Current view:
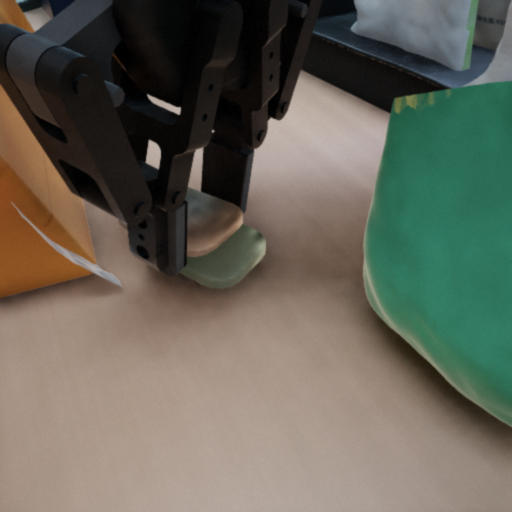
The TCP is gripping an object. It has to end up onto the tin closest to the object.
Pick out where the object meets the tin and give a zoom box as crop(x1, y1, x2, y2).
crop(40, 110, 330, 400)
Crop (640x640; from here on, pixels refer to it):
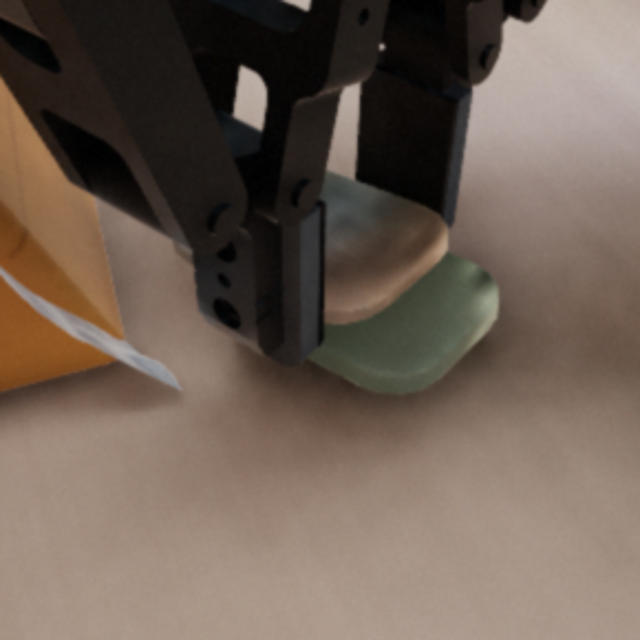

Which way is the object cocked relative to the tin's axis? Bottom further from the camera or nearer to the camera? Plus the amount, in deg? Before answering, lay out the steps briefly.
Bottom at (309, 242)
10 mm back along its center line: (304, 201)
If it were straight, that would be at (306, 202)
The difference has a component of 0.8 px further from the camera
At about 2.93 px/mm, that's 0.8 / 2.93 = 0.3 mm
Its rear end leans asin(0.3 / 10) = 2° that way, so its bottom points nearer to the camera
So: 2° nearer

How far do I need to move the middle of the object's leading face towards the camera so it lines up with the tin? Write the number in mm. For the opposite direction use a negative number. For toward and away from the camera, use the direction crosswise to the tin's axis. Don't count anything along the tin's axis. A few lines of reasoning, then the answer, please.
Bottom at (309, 242), tin at (358, 281)
Gap along the axis ≈ 4.1 mm
Pushed straight on, it lands at (310, 257)
Its miss has a component of 25.2 px further from the camera
Scale that way ≈ 3.07 px/mm
Offset = 25.2 / 3.07 = 8.2 mm
So: 8.2

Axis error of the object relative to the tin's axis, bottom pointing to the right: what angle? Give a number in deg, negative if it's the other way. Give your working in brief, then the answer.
Bottom at (309, 242)
10 mm back along its center line: (304, 201)
If it were straight, that would be at (306, 202)
The difference has a component of 2.7 px to the left
At about 5.07 px/mm, that's 2.7 / 5.07 = 0.5 mm
Its rear end leans asin(0.5 / 10) = 3° that way, so its bottom points to the right
So: 3
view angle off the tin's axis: 50°
